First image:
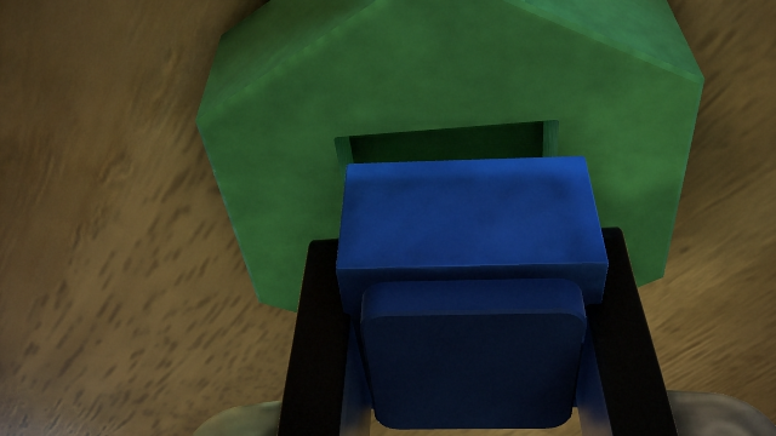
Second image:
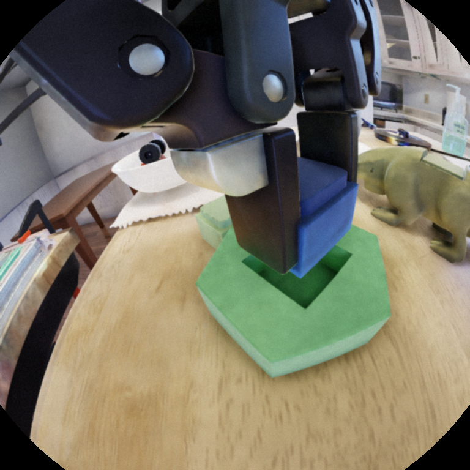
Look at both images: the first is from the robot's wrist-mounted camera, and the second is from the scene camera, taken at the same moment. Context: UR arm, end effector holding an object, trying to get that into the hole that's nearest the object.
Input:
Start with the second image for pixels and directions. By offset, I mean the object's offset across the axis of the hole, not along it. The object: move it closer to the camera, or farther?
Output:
Closer
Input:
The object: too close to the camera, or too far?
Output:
Too far
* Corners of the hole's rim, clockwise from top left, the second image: (240,261), (292,224), (352,254), (305,309)
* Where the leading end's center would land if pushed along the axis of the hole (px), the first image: (461,191)
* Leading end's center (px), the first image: (465,239)
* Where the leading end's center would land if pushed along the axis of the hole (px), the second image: (294,251)
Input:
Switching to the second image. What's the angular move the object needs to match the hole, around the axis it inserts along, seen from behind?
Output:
2 degrees counterclockwise
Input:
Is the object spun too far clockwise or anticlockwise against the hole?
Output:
clockwise
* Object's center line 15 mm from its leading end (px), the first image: (468,320)
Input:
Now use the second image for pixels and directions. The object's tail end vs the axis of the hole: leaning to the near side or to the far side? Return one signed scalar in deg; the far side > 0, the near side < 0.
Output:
-2
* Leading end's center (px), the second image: (295,231)
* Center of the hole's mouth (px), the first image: (450,208)
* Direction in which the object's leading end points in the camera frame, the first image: [0.04, -0.71, 0.70]
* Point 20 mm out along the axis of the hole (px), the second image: (300,216)
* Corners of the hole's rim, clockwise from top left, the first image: (333,137), (559,119), (551,269), (362,281)
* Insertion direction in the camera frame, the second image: [0.17, 0.78, 0.60]
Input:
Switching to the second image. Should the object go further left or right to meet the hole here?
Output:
right
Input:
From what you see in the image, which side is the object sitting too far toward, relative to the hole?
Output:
The left
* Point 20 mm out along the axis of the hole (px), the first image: (457,304)
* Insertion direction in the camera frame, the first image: [0.01, -0.70, 0.71]
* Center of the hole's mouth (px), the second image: (298,258)
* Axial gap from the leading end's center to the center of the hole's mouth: 10.7 mm
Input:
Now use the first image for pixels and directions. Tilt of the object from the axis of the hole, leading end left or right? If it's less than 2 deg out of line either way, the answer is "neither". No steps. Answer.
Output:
neither
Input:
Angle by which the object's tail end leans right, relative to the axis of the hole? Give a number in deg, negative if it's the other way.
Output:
-2
